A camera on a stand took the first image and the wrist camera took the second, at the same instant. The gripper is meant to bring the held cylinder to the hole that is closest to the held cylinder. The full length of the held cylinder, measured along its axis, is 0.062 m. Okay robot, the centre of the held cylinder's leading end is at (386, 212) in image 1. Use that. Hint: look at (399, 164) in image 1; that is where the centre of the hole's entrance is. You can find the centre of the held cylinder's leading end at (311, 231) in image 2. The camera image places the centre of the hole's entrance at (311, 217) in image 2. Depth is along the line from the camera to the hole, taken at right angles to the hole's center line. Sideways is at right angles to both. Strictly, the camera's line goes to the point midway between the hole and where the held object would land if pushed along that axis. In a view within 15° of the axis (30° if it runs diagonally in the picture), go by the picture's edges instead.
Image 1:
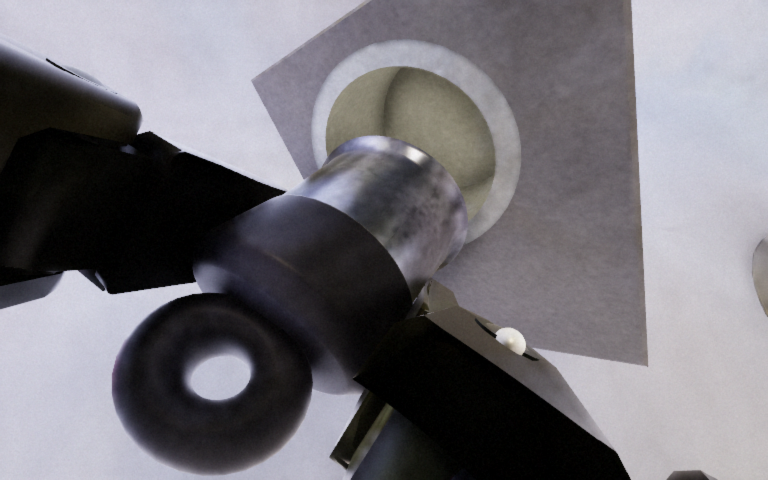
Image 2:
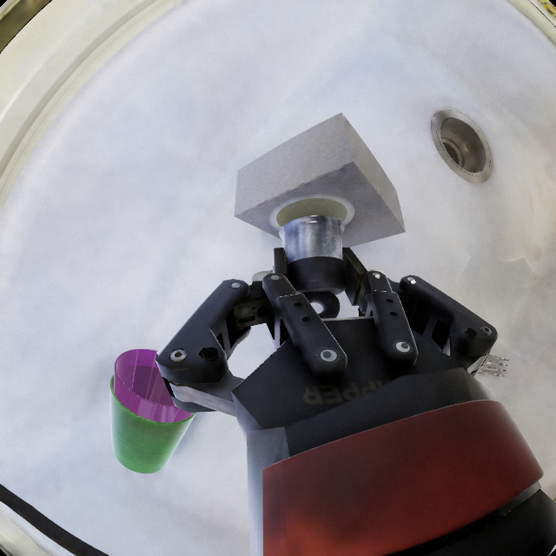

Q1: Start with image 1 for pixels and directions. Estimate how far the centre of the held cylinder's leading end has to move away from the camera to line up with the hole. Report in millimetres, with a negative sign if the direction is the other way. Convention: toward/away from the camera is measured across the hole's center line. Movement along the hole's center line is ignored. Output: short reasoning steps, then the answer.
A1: Image 1: leading end at (386, 212), hole at (399, 164)
Image 2: leading end at (311, 231), hole at (311, 217)
Let g be the gap along the axis, d the offset away from image 1's camera, and s the offset downward in image 1
s ≈ 6.3 mm
In image 1 it looks 10.4 mm out along the axis: 0.61 g + 0.79 d - 0.05 s = 10.4
In image 2 it looks 9.0 mm out along the axis: 0.87 g + 0.42 d + 0.26 s = 9.0
Solving: g = 3.1 mm, d = 11.2 mm
Answer: -11.2
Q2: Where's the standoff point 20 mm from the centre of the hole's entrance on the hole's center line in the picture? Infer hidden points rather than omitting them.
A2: (351, 206)
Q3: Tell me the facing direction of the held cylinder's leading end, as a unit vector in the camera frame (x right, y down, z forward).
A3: [0.50, -0.56, 0.66]
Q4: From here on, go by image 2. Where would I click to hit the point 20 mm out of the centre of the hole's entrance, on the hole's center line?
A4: (313, 247)
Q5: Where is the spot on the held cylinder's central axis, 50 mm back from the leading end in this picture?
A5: (316, 307)
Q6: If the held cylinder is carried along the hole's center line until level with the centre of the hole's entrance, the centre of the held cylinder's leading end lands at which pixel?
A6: (311, 227)
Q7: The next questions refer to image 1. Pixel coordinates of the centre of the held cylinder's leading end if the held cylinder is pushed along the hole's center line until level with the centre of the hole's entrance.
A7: (391, 207)
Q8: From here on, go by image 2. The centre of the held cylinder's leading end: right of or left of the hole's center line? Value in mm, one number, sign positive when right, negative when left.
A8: -0.5
